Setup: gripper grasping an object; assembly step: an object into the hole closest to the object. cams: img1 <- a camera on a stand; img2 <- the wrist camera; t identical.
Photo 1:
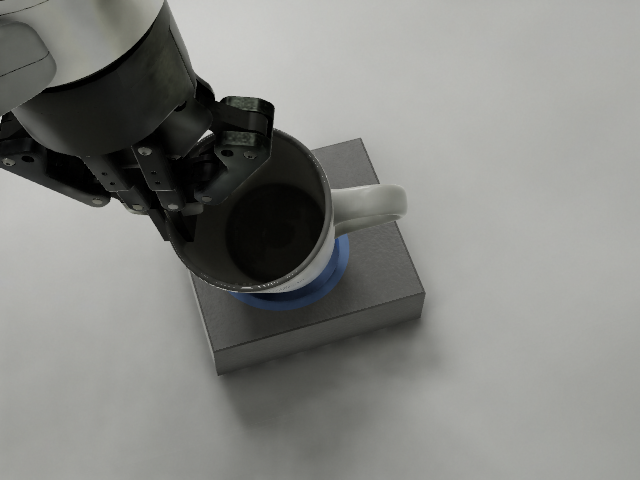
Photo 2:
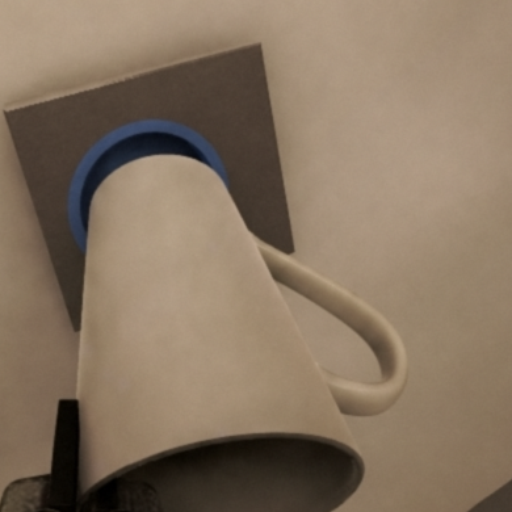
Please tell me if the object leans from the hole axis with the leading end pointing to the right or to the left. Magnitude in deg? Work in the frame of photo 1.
7° right

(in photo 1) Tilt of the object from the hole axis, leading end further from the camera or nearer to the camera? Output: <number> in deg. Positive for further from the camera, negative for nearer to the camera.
24

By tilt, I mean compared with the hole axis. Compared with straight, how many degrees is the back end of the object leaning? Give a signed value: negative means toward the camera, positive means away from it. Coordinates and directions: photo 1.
-24°
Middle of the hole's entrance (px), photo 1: (279, 248)
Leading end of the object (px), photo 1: (278, 236)
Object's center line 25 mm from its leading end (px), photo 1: (273, 231)
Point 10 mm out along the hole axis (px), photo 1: (279, 240)
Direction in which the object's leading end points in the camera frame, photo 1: [0.09, 0.11, 0.99]
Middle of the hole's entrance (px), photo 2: (151, 202)
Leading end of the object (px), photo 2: (159, 211)
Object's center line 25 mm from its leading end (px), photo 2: (166, 247)
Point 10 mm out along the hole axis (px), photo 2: (156, 208)
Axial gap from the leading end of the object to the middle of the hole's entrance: 15 mm
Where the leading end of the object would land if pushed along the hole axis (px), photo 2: (151, 202)
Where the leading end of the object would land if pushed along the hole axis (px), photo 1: (279, 248)

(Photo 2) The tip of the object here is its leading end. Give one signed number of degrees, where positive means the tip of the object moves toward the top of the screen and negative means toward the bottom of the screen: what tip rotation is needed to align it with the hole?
-24

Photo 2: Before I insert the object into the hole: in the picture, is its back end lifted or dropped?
Dropped
